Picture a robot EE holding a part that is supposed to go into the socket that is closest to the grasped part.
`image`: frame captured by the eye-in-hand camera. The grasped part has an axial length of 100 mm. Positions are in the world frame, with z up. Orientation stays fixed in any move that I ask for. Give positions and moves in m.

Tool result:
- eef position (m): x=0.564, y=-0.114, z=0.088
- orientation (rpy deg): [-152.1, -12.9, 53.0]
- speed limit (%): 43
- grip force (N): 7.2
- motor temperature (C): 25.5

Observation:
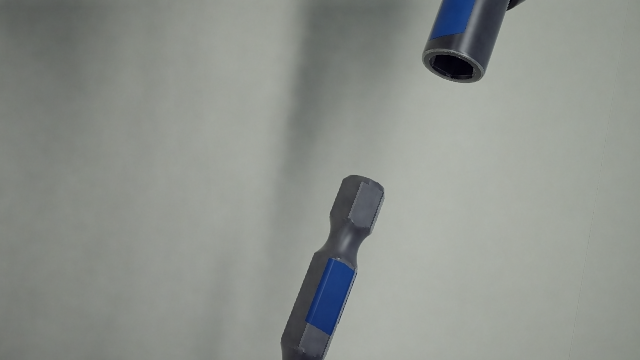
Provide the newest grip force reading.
7.2 N
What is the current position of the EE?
x=0.564, y=-0.114, z=0.088
